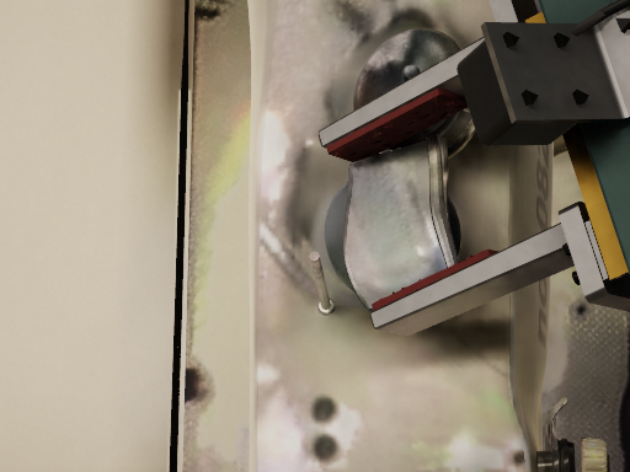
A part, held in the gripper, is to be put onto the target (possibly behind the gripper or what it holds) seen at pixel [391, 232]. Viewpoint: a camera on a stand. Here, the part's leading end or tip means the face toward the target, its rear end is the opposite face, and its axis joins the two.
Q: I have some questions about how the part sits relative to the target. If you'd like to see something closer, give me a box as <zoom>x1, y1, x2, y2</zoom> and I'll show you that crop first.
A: <zoom>290, 100, 530, 340</zoom>
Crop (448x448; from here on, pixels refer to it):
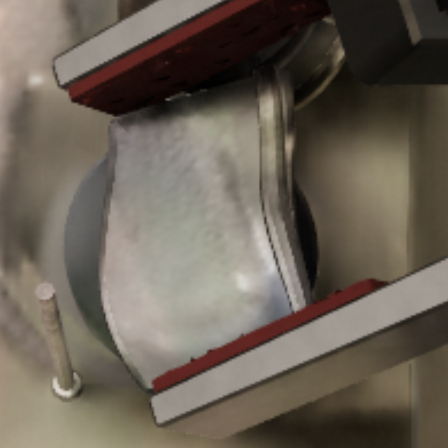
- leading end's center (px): [200, 235]
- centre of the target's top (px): [189, 246]
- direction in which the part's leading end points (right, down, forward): [0.06, 0.32, 0.95]
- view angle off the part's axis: 19°
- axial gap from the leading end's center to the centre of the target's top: 5 mm
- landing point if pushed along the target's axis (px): [201, 245]
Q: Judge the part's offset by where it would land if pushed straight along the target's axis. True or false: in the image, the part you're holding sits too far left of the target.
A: False
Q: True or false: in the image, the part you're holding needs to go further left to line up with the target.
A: True
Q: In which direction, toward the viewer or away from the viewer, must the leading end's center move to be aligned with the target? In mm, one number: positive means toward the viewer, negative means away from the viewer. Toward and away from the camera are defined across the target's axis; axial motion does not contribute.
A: 0
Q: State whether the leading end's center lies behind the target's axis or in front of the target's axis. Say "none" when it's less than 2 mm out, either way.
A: none
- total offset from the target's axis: 2 mm
